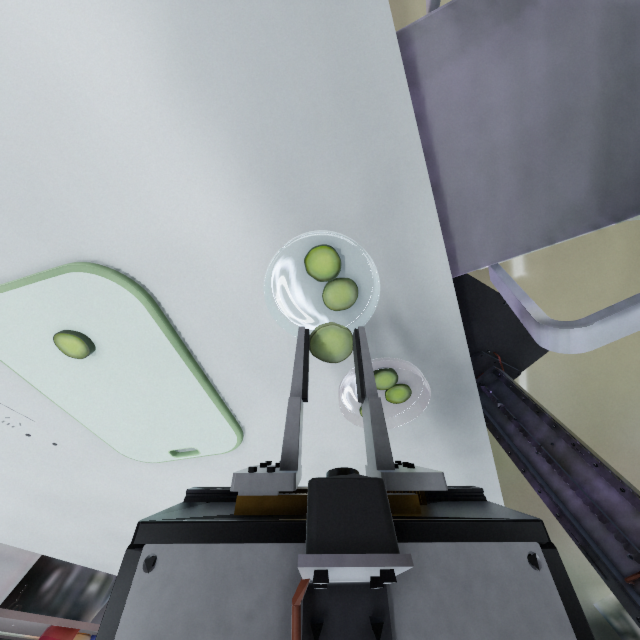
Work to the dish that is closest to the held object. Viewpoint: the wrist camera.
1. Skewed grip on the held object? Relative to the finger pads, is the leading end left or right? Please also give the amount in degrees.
Can't tell exactly from this view: somewhere between 15.0° left and 15.0° right. I'd look again from closer, or from another side.

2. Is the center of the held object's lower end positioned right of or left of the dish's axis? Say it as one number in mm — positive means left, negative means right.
-5.4

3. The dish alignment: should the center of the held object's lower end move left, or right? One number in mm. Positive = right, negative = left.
-5.4

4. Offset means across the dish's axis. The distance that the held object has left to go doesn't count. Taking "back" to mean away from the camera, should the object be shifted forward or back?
forward

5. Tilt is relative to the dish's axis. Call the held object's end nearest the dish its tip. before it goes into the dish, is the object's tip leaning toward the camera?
no

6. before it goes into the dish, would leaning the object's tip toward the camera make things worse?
no

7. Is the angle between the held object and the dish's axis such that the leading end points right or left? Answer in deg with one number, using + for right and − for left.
-1.3
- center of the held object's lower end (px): (330, 341)
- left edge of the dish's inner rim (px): (266, 297)
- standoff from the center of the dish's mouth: 37.2 mm
